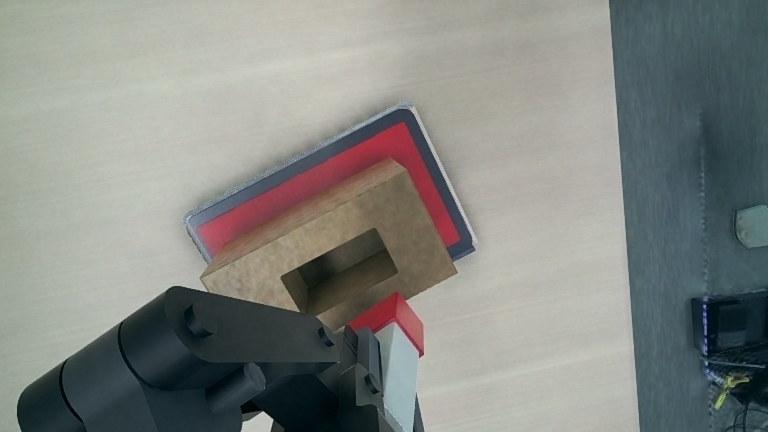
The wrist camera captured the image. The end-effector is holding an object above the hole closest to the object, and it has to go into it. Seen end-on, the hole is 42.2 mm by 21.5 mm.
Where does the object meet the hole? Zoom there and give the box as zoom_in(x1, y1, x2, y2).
zoom_in(210, 132, 510, 432)
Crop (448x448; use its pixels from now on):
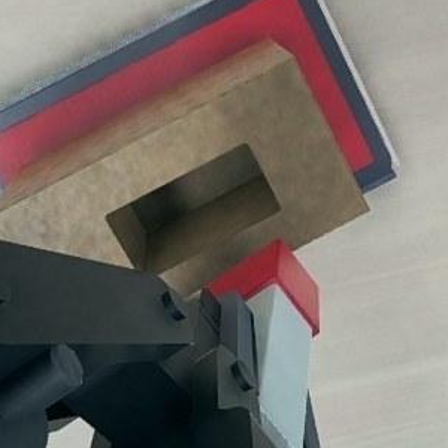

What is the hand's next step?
Tilt the object's rear end 11 deg to the right, pivoting on its leading end. Twist it 10 deg clockwise, as seen from its rear end. Shift the object 7.9 mm to the left and 21.6 mm nearer to the camera. Then guide it straight in.
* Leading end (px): (239, 301)
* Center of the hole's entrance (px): (194, 213)
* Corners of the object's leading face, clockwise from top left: (161, 314), (280, 236), (320, 288), (201, 363)
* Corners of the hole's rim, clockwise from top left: (103, 216), (246, 141), (282, 210), (143, 283)
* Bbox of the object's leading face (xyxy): [161, 236, 320, 363]
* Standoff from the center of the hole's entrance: 12.1 mm
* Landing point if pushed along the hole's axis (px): (235, 282)
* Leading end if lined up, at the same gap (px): (195, 228)
